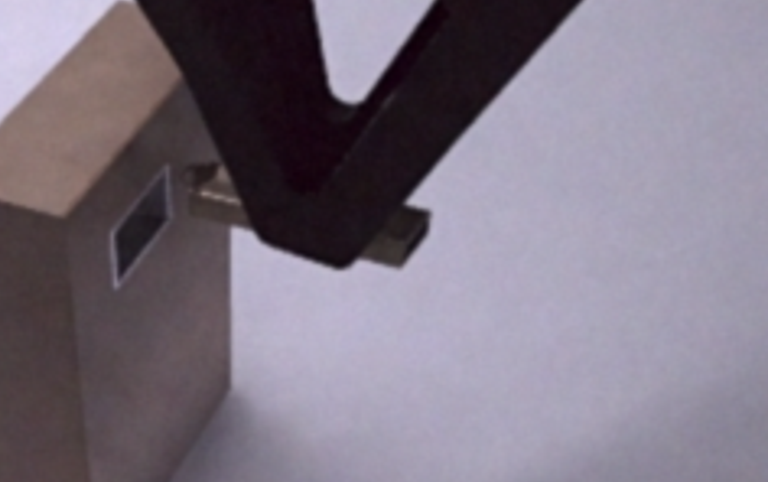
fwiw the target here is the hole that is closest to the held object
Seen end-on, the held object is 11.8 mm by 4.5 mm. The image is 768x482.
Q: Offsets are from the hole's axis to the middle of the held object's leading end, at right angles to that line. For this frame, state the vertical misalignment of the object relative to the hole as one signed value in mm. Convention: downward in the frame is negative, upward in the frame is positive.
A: +8.2 mm

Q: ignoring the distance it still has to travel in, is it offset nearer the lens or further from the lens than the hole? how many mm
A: further from the lens, 3.9 mm

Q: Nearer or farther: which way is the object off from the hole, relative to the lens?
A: Farther

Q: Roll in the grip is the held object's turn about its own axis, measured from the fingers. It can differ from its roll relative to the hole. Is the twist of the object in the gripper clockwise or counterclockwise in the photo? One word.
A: clockwise

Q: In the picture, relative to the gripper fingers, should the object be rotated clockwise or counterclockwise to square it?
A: It should be rotated counterclockwise.

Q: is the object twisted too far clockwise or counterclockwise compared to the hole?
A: clockwise
